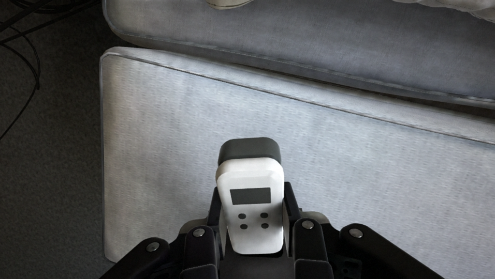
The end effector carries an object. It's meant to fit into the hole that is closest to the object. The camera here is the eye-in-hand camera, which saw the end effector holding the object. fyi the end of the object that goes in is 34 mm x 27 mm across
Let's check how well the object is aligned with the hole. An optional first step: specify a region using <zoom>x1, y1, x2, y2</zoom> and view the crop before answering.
<zoom>150, 69, 360, 279</zoom>
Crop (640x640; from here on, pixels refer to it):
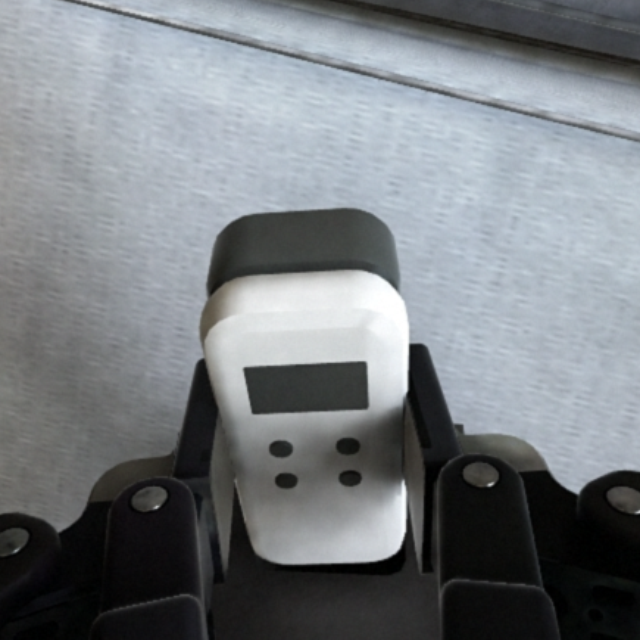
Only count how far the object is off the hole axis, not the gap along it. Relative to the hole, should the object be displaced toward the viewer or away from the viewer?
Away from the viewer
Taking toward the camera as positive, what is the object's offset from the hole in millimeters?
3.0 mm
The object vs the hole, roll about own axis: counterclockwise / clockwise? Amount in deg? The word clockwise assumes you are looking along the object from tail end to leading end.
Counterclockwise, 4°
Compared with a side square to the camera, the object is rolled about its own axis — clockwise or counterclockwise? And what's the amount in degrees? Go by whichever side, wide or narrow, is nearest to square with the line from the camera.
Clockwise, 5°
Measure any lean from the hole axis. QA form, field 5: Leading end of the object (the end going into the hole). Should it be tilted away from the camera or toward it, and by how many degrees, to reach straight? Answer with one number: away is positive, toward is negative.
-6°
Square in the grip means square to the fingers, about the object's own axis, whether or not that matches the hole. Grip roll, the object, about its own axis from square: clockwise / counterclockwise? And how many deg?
Clockwise, 3°
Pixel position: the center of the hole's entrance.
x=331, y=518
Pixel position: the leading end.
x=328, y=512
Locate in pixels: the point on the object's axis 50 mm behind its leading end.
x=312, y=370
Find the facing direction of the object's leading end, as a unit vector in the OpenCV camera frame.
[0.09, 0.79, 0.60]
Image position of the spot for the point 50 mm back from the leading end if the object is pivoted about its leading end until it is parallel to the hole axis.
x=311, y=350
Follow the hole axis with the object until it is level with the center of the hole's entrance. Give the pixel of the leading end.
x=330, y=529
